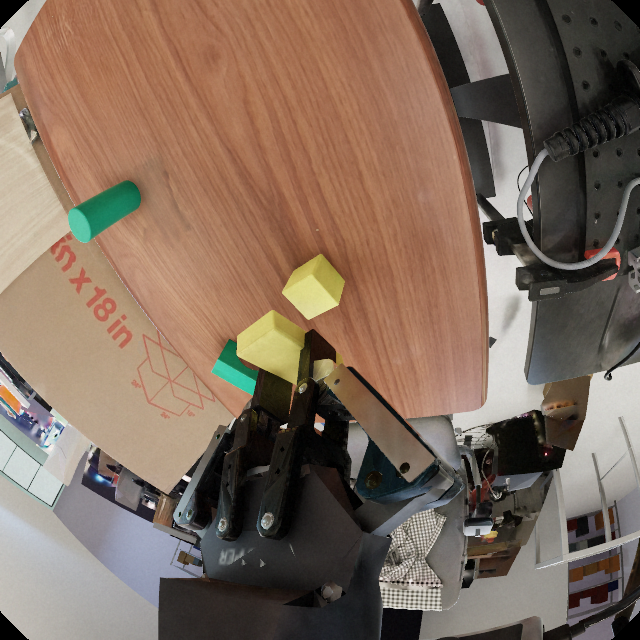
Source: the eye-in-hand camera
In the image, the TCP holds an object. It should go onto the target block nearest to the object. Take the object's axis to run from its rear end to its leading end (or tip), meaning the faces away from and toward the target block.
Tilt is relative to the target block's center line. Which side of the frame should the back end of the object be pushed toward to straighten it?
Left
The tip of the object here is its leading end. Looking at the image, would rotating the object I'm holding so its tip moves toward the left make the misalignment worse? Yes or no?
Yes
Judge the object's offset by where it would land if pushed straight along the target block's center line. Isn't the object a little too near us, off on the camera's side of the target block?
No
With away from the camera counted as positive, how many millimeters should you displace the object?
-2.3 mm
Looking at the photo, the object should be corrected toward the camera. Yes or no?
Yes
